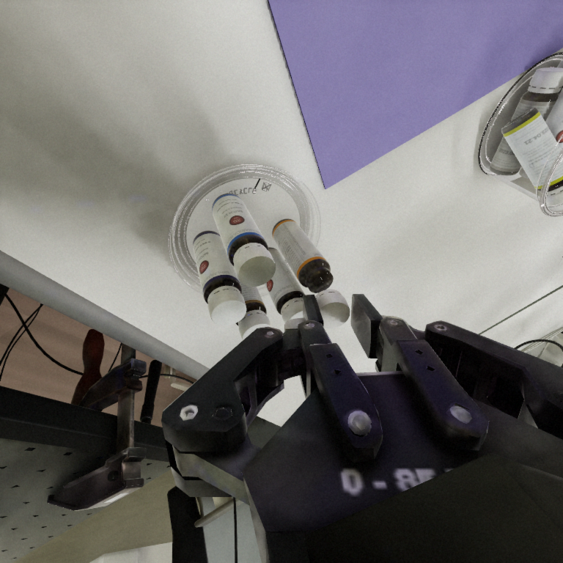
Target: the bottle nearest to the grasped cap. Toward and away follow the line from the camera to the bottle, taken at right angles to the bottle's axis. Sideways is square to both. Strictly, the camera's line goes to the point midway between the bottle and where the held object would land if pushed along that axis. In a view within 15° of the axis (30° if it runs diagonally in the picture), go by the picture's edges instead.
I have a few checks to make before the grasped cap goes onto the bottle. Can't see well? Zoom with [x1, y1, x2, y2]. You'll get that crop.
[270, 250, 370, 350]
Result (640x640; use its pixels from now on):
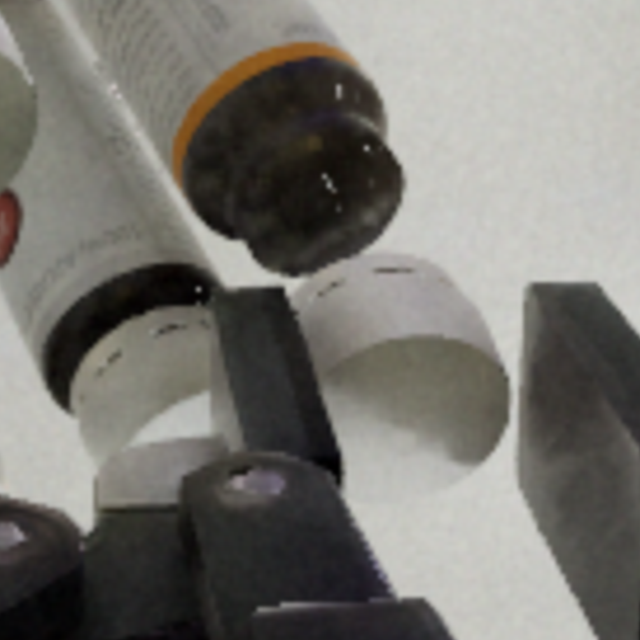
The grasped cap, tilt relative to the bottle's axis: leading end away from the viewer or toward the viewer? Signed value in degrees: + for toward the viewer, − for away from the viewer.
-14
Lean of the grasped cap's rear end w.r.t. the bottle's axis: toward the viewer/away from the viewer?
toward
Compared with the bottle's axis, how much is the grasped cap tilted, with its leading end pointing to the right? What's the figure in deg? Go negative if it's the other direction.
8
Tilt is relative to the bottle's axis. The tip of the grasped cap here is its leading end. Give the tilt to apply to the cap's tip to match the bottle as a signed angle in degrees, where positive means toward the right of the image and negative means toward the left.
-8°
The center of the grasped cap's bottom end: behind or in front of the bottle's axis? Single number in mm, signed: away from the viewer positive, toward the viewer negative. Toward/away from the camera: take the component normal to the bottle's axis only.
2.2
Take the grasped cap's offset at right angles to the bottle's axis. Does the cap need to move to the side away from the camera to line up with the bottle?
No
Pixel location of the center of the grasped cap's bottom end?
(368, 334)
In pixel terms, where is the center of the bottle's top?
(327, 212)
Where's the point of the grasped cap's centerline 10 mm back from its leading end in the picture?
(394, 399)
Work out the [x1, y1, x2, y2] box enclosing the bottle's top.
[247, 143, 404, 276]
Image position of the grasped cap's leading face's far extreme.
(409, 400)
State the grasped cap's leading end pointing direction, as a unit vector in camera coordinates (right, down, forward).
[-0.11, -0.56, 0.82]
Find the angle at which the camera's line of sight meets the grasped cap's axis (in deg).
41
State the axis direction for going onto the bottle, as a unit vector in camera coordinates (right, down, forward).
[-0.34, -0.63, 0.69]
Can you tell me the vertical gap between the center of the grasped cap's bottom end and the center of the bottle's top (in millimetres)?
14.3
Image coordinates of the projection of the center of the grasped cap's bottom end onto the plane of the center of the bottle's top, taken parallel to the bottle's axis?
(306, 241)
